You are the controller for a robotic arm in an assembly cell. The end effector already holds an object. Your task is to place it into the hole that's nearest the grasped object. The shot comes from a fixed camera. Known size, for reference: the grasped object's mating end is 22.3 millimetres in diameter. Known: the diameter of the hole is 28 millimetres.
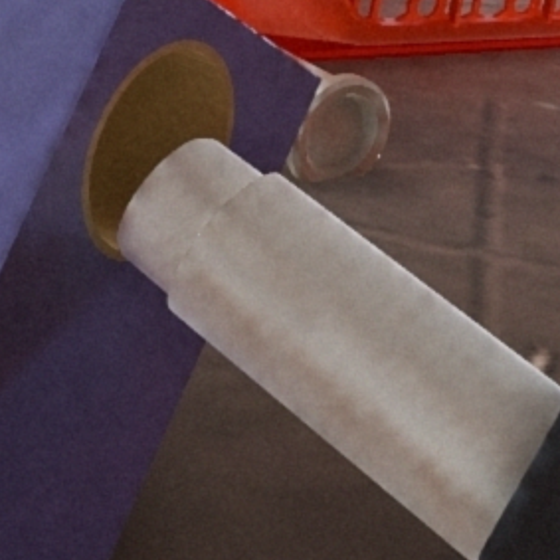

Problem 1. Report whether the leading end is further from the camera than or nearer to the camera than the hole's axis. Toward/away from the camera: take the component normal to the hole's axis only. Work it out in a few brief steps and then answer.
Leading end at [165, 194], hole at [162, 151]
Gap along the axis ≈ 4.3 mm
Pushed straight in, it lands at [140, 183]
Its miss has a component of 7.2 px nearer to the camera
Scale that way ≈ 4.31 px/mm
Offset = 7.2 / 4.31 = 1.7 mm
Answer: nearer
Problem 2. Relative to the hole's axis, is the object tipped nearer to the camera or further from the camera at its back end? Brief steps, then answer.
If it were straight, the object would be seen about 57° from end-on
It's seen about 69° from end-on
Its back end leans 69 - 57 = 12° further from the camera, so its leading end points nearer to the camera
Answer: further
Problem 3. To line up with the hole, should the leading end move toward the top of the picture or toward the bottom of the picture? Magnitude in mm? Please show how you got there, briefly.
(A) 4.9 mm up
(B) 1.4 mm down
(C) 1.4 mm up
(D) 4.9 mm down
Leading end at [165, 194], hole at [162, 151]
Gap along the axis ≈ 4.3 mm
Pushed straight in, it lands at [140, 183]
Its miss has a component of 37.6 px toward the bottom of the picture
Scale that way ≈ 7.65 px/mm
Offset = 37.6 / 7.65 = 4.9 mm
Answer: A
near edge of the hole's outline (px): [103, 125]
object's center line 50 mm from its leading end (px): [471, 437]
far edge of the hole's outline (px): [214, 175]
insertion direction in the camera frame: [-0.83, -0.32, 0.46]
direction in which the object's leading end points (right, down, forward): [-0.77, -0.58, 0.28]
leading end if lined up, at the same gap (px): [187, 162]
